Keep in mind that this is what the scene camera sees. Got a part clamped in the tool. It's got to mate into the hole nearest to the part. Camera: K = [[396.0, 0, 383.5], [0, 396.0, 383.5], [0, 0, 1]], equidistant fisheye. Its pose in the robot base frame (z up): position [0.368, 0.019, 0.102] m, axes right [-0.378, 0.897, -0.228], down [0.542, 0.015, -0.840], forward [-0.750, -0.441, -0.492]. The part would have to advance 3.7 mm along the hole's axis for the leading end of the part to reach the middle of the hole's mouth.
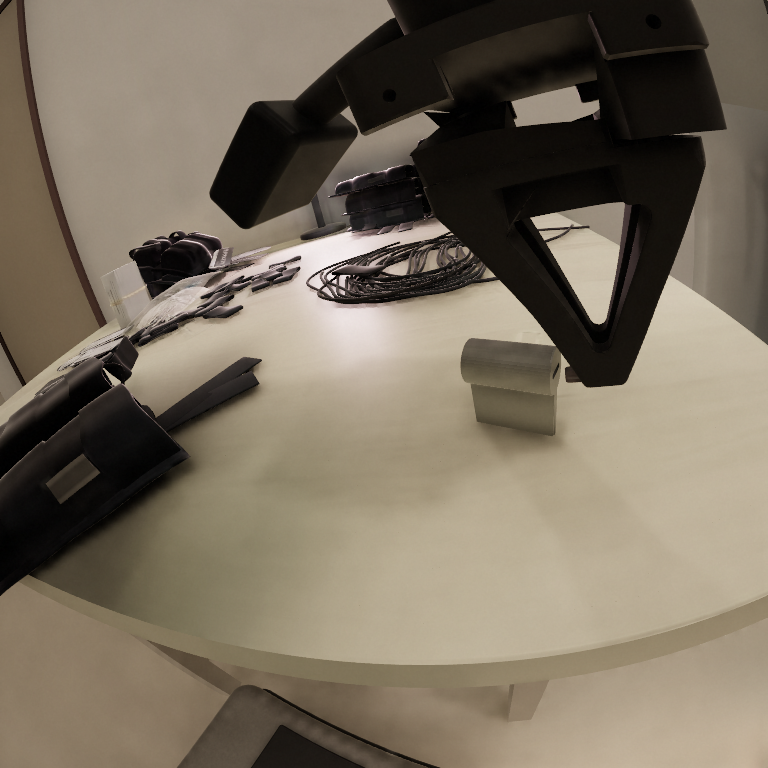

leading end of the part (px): [564, 374]
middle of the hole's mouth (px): [555, 371]
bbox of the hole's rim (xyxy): [552, 361, 559, 381]
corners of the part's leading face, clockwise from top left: [564, 366], [565, 370], [564, 383], [564, 379]
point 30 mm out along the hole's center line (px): [639, 382]
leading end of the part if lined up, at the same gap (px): [565, 372]
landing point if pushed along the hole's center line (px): [554, 373]

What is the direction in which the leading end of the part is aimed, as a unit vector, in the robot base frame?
[-0.03, -0.99, -0.13]

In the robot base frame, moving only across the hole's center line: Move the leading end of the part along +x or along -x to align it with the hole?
-x

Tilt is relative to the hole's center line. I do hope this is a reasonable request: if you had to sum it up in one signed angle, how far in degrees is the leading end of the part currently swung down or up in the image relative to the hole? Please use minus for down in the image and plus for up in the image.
-12°

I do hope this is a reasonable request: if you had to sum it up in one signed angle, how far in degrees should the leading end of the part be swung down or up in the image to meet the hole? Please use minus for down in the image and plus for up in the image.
+12°

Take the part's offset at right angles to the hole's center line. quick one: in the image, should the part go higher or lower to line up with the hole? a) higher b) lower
a

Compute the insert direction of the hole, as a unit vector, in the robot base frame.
[-0.22, -0.98, 0.00]

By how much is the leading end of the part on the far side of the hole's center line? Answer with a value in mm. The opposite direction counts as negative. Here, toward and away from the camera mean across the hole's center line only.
-1.5
